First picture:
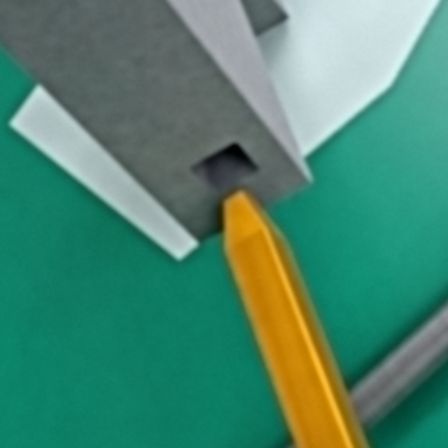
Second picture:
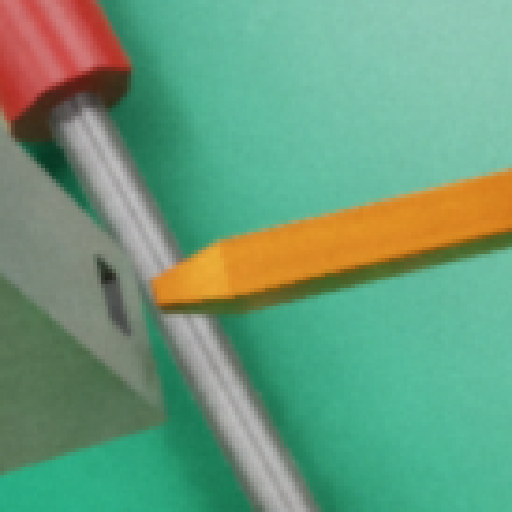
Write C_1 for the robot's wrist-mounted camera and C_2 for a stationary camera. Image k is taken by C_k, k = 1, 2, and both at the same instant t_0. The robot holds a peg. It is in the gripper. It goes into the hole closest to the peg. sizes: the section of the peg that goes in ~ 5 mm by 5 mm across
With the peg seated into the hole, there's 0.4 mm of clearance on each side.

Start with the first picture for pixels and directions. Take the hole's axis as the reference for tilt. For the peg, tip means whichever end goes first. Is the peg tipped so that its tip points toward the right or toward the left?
Its tip points toward the left.
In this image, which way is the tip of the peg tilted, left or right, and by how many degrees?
Left, 2 degrees
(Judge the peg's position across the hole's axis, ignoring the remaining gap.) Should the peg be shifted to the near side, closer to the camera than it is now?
Yes
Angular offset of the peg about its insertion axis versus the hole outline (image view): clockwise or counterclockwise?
counterclockwise
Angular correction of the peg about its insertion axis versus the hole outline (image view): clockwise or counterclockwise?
clockwise
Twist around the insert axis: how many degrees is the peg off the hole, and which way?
5°, counterclockwise
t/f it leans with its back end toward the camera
false
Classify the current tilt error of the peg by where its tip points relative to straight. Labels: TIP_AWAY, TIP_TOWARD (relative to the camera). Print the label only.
TIP_TOWARD
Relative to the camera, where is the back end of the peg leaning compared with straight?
Away from the camera
